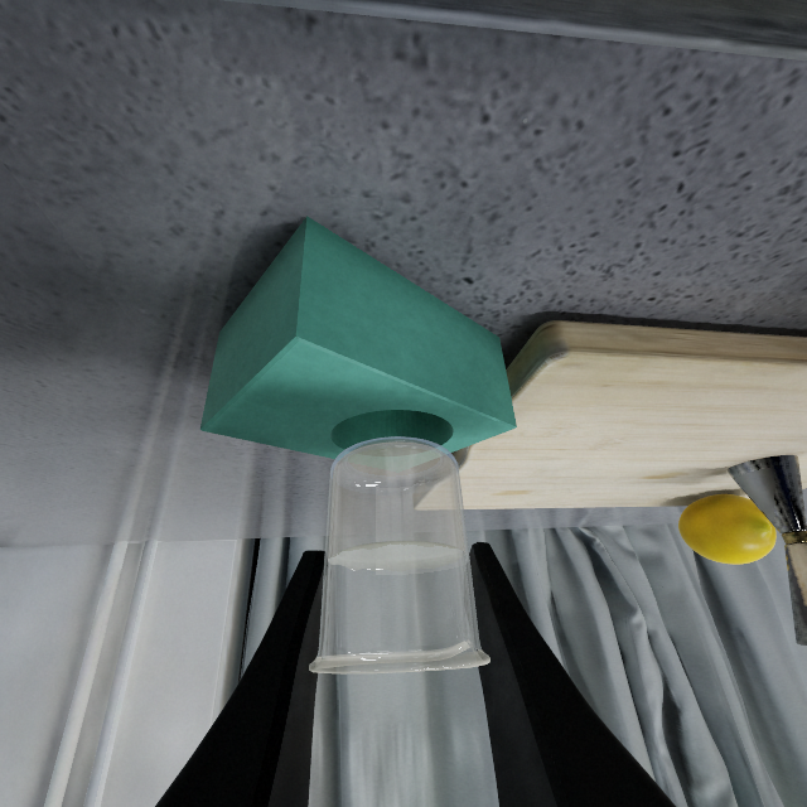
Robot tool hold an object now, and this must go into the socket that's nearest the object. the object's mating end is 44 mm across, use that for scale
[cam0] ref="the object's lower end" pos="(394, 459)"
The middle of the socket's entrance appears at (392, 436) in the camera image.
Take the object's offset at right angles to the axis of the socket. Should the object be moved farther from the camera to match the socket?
Yes
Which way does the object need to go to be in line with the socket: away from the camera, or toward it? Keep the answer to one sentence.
It needs to go away from the camera.
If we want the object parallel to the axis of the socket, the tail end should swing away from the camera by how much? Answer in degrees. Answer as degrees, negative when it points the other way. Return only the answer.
4.8
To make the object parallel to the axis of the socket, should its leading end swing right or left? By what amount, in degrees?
0.7° left
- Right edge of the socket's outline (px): (453, 433)
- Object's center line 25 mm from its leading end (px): (396, 531)
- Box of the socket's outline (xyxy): [330, 409, 453, 456]
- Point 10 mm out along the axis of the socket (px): (393, 462)
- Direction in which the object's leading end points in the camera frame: [-0.04, -0.85, 0.52]
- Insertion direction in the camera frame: [-0.05, -0.89, 0.45]
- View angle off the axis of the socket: 68.0°
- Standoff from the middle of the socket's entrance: 10.6 mm
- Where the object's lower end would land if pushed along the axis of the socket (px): (393, 431)
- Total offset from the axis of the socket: 4.9 mm
